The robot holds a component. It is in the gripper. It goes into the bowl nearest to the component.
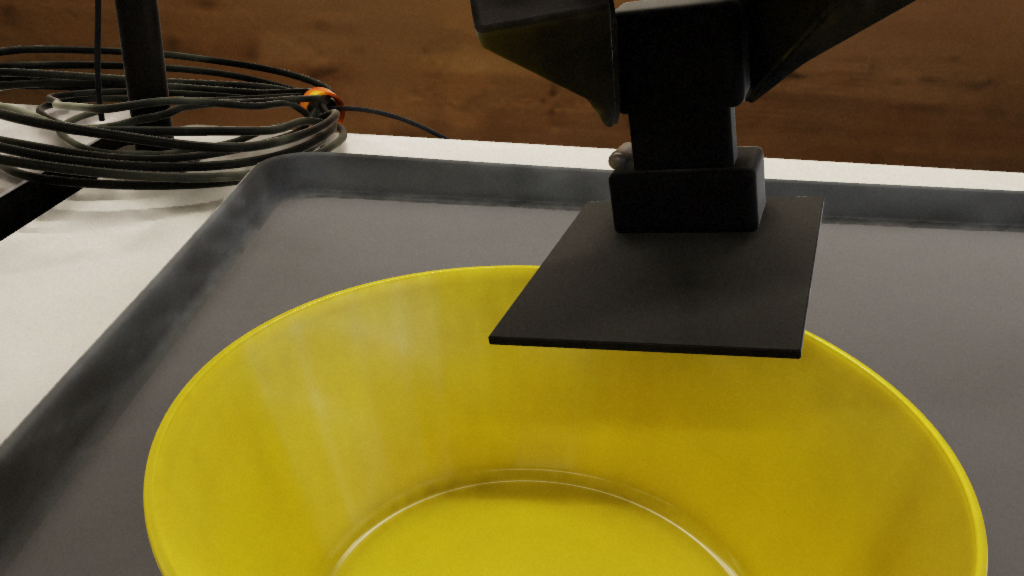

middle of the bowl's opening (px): (560, 419)
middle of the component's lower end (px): (671, 267)
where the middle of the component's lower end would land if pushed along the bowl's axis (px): (652, 402)
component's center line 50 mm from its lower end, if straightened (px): (704, 36)

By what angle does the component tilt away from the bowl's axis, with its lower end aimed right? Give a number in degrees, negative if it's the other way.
+12

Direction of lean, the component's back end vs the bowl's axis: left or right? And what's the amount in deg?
left, 12°

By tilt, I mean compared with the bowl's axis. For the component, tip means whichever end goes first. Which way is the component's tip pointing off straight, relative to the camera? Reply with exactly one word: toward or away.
away

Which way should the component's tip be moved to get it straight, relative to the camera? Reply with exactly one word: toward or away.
toward

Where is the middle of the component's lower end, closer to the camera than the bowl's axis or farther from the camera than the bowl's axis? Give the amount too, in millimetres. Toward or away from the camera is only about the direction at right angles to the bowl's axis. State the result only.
farther, 12.5 mm
